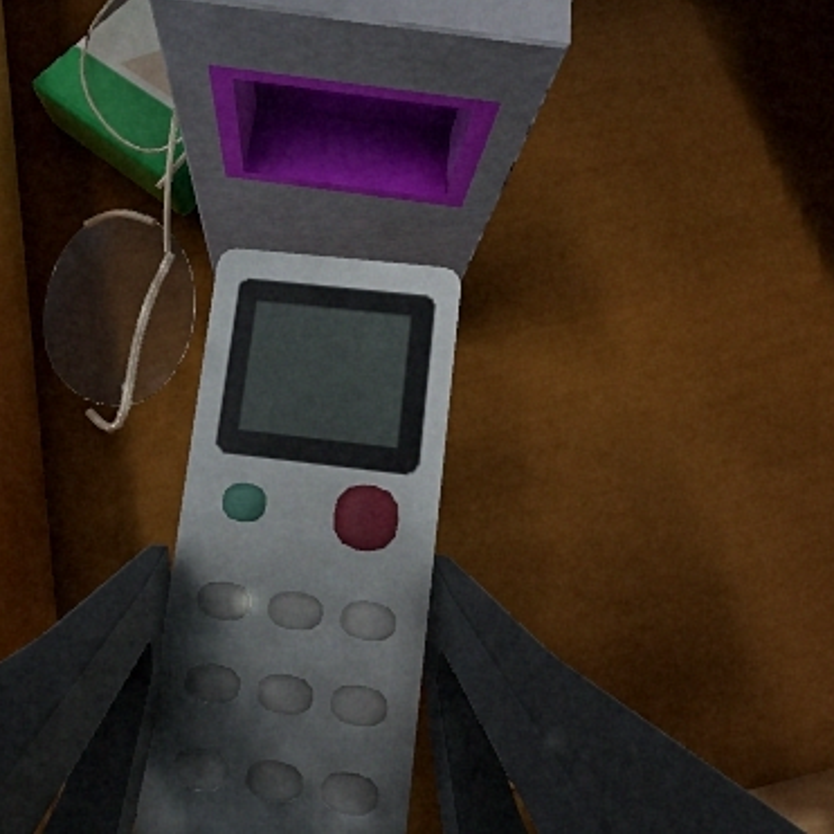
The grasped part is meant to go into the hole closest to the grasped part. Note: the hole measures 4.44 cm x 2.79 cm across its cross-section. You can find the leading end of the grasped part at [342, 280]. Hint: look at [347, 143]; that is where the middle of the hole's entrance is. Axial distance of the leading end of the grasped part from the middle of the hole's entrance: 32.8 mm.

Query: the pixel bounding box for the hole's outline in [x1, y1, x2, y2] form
[232, 78, 474, 198]
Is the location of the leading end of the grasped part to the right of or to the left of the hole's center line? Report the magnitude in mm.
right, 2.7 mm
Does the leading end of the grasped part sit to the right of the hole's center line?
yes
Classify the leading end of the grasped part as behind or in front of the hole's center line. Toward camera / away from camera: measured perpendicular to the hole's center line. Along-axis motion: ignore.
in front
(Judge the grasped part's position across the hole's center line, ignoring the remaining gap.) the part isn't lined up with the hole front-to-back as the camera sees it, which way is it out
forward, toward the camera
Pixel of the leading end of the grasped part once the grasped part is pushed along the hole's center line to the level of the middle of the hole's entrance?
[363, 131]
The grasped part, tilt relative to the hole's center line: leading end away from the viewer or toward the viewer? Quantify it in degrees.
toward, 10°
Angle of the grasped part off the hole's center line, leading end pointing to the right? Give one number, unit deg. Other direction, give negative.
-1
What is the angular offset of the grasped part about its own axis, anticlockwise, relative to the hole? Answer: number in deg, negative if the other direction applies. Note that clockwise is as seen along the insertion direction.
5
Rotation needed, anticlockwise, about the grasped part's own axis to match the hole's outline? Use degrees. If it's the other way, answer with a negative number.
-5
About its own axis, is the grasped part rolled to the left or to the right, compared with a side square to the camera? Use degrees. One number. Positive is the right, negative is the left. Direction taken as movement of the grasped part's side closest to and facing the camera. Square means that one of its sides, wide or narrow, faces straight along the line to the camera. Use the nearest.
-5
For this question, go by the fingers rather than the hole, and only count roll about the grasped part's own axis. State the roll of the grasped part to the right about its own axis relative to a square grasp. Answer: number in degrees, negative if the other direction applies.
-6
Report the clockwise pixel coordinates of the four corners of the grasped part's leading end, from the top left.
[222, 247], [459, 268], [445, 309], [247, 290]
